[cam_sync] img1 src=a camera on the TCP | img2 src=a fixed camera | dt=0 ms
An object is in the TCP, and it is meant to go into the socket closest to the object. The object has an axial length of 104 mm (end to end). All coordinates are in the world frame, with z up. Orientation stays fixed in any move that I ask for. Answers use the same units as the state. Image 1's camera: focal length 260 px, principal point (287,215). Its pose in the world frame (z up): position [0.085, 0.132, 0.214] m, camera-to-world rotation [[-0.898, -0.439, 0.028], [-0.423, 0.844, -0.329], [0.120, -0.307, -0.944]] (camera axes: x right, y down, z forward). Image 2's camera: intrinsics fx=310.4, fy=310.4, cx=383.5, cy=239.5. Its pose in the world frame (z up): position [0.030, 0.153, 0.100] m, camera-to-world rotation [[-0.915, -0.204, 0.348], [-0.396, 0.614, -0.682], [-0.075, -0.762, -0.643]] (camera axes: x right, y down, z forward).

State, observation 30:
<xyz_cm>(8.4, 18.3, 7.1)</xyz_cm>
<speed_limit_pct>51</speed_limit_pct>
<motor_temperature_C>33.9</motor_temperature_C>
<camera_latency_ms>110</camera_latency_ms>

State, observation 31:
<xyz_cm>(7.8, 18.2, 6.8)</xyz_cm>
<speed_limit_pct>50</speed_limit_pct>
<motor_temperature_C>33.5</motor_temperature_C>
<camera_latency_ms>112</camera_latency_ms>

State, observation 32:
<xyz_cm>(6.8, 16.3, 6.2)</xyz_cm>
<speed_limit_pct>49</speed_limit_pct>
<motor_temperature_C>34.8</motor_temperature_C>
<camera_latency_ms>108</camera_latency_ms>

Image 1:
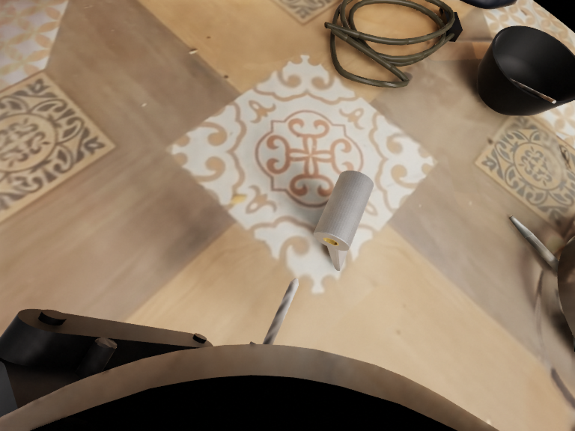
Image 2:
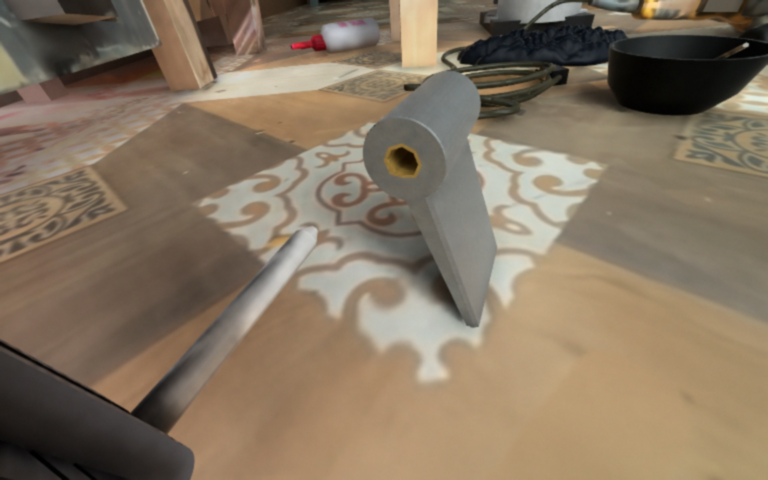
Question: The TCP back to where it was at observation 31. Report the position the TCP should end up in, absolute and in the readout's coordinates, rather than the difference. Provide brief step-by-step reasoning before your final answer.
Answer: Now at (6.8, 16.3, 6.2)
Move by (1.0, 1.9, 0.6)
x: 6.8 + 1.0 = 7.8
y: 16.3 + 1.9 = 18.2
z: 6.2 + 0.6 = 6.8
Answer: (7.8, 18.2, 6.8)
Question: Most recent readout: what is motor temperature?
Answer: 34.8 C
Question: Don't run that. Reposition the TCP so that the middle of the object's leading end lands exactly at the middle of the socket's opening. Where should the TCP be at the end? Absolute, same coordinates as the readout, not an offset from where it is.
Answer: (5.8, 13.4, 6.5)
